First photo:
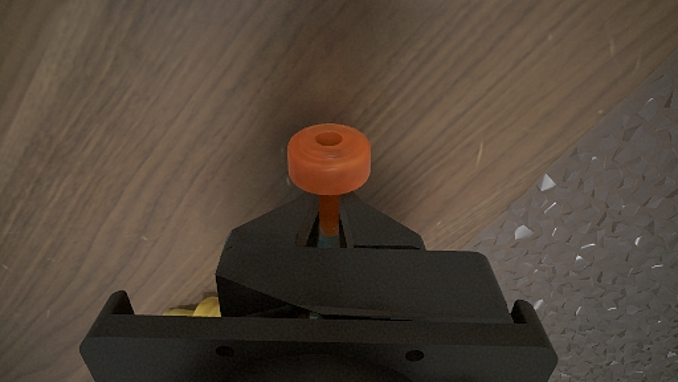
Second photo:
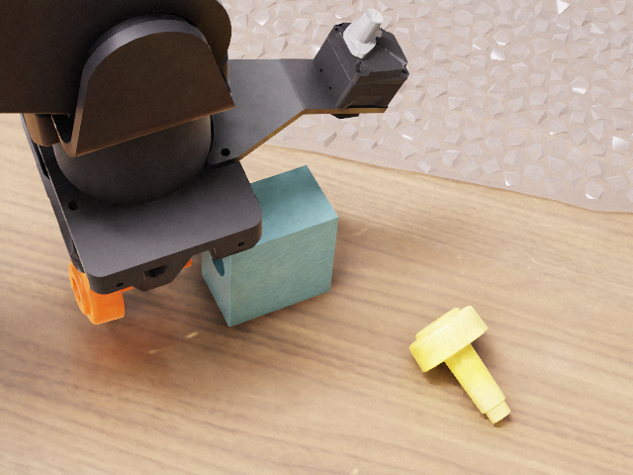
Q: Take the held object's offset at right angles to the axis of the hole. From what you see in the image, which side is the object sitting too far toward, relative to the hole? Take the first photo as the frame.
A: The right
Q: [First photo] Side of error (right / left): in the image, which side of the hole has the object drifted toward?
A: Right
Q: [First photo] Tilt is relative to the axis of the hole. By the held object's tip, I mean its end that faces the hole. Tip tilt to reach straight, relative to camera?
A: 1.6° toward the camera.
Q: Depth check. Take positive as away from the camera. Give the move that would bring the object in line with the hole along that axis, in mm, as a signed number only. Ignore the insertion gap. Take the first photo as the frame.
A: -6
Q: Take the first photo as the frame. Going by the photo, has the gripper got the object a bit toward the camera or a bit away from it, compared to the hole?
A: A bit away from the camera, 6 mm.
